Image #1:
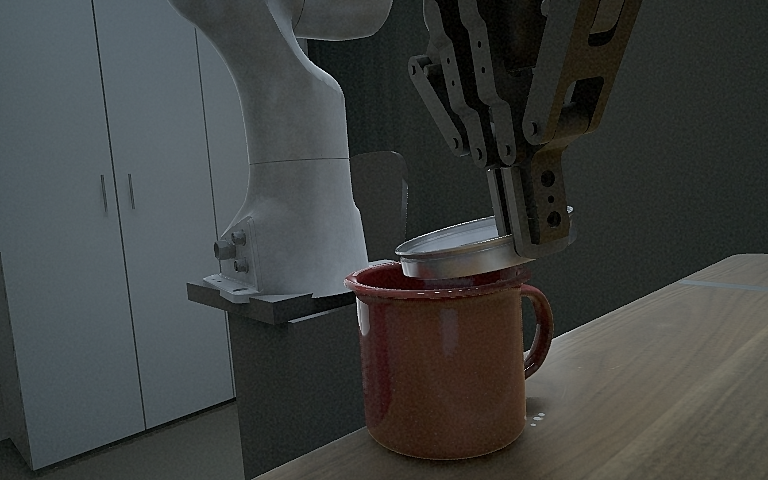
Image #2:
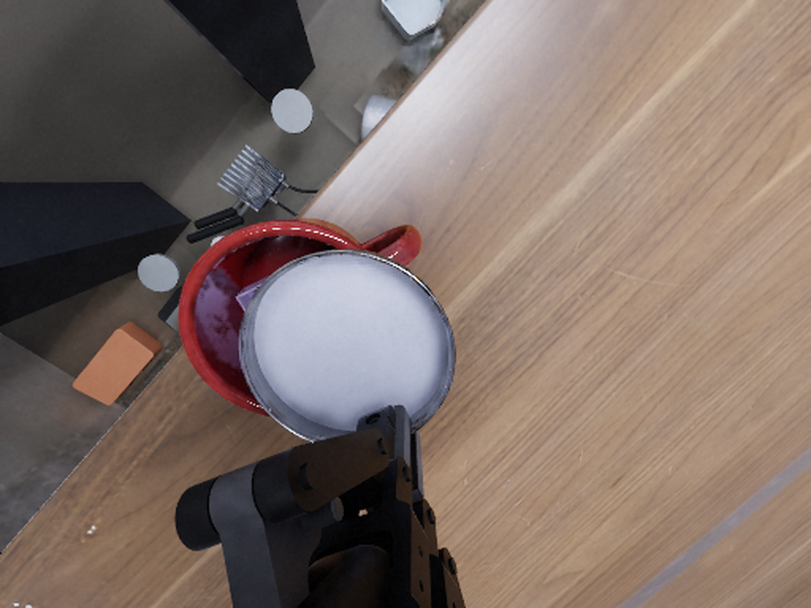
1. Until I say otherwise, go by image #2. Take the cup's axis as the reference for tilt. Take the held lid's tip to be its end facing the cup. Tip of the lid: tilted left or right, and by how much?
Right by 10°
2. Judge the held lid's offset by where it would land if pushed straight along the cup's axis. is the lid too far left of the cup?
no
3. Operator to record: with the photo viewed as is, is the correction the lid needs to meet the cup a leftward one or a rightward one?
Leftward
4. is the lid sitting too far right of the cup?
yes
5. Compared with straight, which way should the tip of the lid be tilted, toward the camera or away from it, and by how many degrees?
Away from the camera, 3°
